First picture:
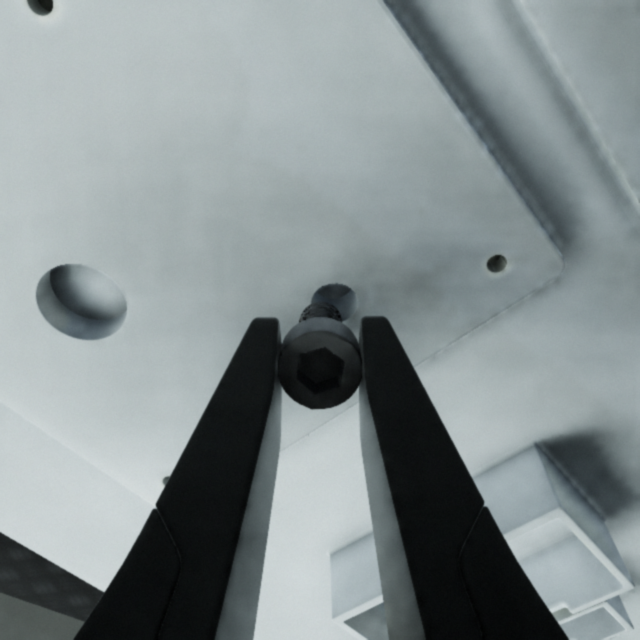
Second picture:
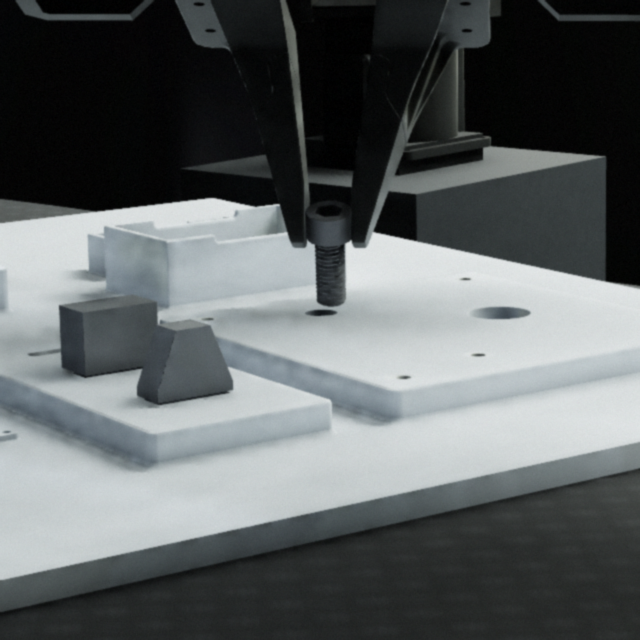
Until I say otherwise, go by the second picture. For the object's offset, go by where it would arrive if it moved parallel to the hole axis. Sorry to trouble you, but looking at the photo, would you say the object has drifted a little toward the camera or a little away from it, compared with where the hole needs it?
away
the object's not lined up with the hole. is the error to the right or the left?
to the right
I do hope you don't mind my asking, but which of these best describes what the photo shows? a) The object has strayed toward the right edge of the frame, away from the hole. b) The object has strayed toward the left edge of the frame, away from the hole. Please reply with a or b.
a
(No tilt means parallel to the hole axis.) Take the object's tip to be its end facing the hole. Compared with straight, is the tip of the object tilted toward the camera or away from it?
The tip is tilted 18° away from the camera.
